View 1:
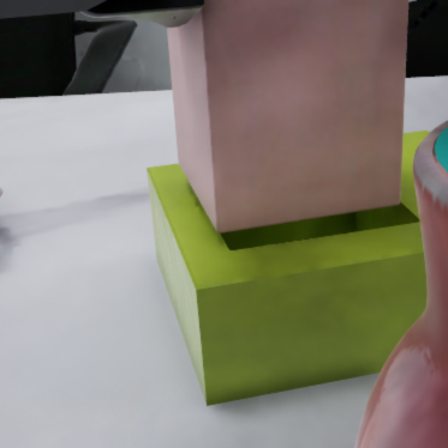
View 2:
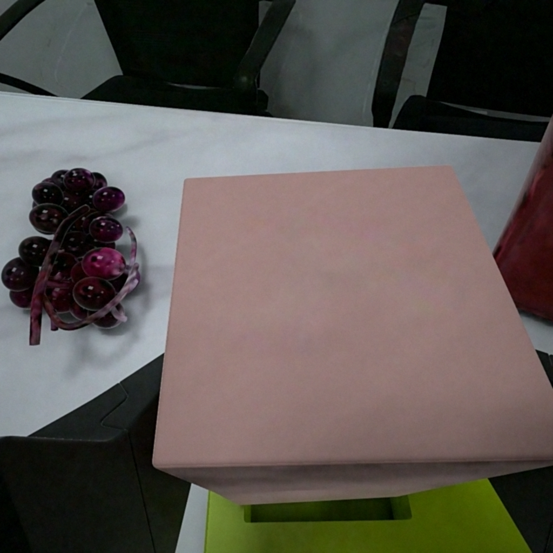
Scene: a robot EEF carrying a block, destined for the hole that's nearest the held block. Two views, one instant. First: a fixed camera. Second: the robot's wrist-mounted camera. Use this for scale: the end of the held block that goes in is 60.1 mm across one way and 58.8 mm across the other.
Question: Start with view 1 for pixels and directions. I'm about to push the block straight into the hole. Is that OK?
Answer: No. Tilt the block's upper end 3° farther from the camera, pivoting on its bottom. Move the block 5 mm right and 4 mm closer to the camera. Then guide it straight in.
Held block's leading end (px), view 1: (282, 183)
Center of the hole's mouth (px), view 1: (299, 200)
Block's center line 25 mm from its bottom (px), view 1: (281, 113)
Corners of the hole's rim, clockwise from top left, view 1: (192, 182), (355, 159), (421, 221), (228, 251)
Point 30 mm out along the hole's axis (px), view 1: (296, 114)
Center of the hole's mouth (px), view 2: (319, 434)
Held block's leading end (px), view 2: (309, 418)
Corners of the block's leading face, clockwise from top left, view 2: (236, 354), (369, 347), (399, 496), (235, 506)
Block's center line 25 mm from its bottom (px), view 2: (312, 401)
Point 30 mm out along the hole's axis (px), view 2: (325, 412)
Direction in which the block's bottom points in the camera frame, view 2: [0.03, 0.55, 0.83]
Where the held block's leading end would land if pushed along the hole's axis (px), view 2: (308, 421)
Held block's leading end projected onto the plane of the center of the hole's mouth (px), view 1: (283, 197)
